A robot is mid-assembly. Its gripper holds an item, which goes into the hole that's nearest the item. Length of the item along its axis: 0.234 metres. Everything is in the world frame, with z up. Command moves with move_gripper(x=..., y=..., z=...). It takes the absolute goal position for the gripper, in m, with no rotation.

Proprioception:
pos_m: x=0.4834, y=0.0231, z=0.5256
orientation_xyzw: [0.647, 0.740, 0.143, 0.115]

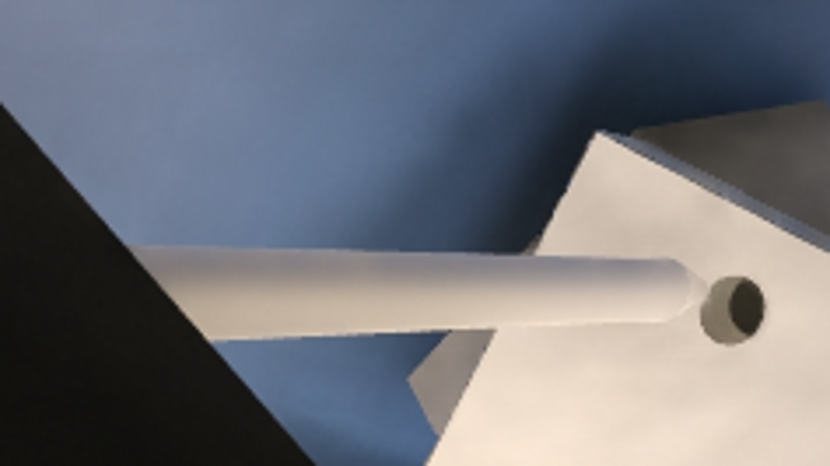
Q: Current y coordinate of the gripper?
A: 0.0231 m
